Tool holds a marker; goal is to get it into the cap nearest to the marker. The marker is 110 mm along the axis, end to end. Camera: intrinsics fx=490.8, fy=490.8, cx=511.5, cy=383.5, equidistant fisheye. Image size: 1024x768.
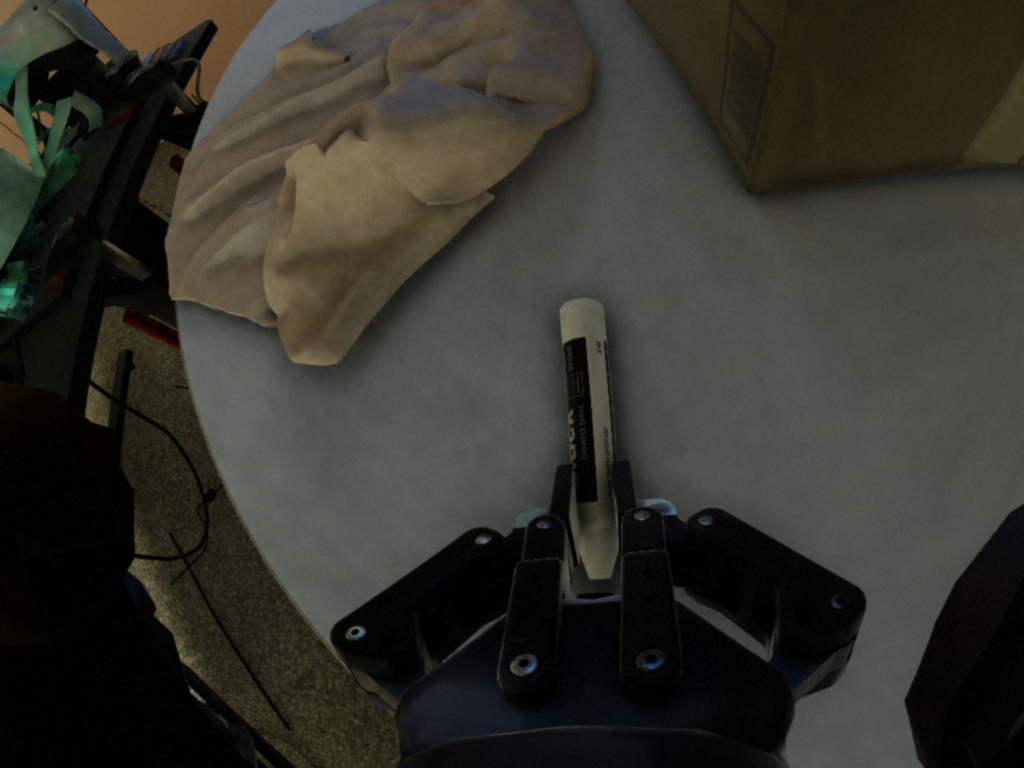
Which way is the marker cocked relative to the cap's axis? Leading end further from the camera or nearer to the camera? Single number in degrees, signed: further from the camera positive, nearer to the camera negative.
0
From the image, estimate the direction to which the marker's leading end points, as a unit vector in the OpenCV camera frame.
[0.03, 0.95, -0.32]
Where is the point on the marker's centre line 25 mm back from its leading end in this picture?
(596, 512)
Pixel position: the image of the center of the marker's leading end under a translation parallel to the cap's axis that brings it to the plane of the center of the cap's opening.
(600, 596)
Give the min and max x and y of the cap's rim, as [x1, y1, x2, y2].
[576, 593, 614, 598]
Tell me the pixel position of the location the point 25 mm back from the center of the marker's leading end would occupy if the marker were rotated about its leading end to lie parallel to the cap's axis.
(597, 512)
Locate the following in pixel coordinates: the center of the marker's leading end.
(600, 578)
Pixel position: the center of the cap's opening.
(595, 595)
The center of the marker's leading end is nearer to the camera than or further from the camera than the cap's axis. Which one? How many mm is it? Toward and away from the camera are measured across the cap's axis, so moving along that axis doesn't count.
Unclear from this view: probably between 4 mm nearer and 9 mm further. A closer look or another angle would help.
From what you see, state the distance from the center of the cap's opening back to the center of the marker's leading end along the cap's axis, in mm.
7
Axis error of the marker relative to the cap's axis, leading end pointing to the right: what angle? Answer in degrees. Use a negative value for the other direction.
0
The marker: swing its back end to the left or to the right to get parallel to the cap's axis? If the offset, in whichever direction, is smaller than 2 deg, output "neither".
neither
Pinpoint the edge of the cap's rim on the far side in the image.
(595, 593)
